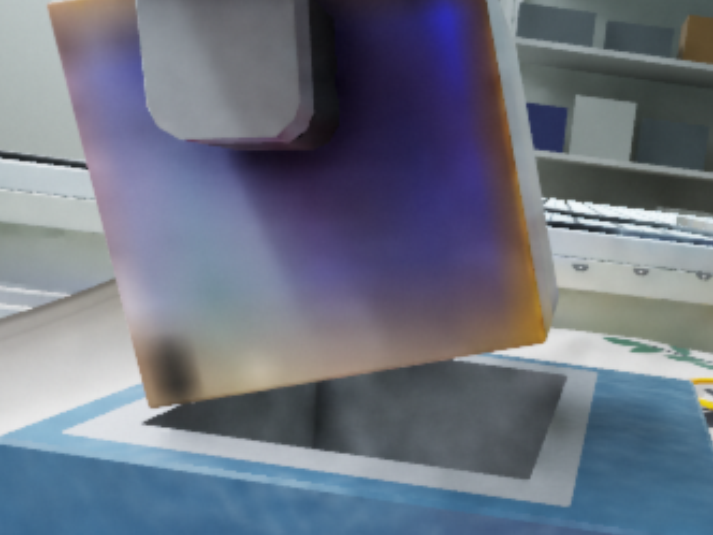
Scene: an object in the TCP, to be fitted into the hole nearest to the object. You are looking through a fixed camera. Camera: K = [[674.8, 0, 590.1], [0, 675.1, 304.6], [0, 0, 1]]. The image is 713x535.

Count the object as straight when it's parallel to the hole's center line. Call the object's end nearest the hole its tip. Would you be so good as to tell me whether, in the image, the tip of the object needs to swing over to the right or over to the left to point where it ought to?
It needs to swing 15° over to the left.

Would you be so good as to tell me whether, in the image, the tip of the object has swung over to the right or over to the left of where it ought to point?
It has swung 15° over to the right.

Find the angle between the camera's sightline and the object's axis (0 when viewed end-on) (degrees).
83

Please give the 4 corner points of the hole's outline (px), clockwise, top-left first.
(138, 423), (319, 341), (568, 375), (529, 480)

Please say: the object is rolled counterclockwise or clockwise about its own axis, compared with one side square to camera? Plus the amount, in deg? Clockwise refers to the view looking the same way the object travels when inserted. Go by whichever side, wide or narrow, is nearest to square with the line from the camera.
16° clockwise

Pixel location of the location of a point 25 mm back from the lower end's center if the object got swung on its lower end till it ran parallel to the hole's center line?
(411, 208)

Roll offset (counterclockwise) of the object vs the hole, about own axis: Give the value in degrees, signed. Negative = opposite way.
4

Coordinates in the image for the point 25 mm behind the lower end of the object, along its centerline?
(373, 209)

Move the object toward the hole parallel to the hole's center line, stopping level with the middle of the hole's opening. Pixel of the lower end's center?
(396, 395)

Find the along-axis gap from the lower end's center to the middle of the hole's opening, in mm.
11

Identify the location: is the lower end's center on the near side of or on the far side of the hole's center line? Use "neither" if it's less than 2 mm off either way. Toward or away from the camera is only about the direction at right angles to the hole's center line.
neither

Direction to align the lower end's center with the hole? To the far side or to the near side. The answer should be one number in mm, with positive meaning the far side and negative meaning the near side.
1

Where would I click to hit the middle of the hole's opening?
(399, 394)

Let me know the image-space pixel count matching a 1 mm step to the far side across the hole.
1.6

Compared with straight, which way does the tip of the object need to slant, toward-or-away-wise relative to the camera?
Away from the camera

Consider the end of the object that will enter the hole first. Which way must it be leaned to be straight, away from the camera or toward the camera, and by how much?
Away from the camera, 7°

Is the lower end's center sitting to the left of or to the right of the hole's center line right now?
left

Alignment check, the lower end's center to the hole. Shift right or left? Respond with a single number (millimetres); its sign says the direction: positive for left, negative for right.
-1

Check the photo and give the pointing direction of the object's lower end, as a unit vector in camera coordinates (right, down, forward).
[0.16, 0.98, 0.12]

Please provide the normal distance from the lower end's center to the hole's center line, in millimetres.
1
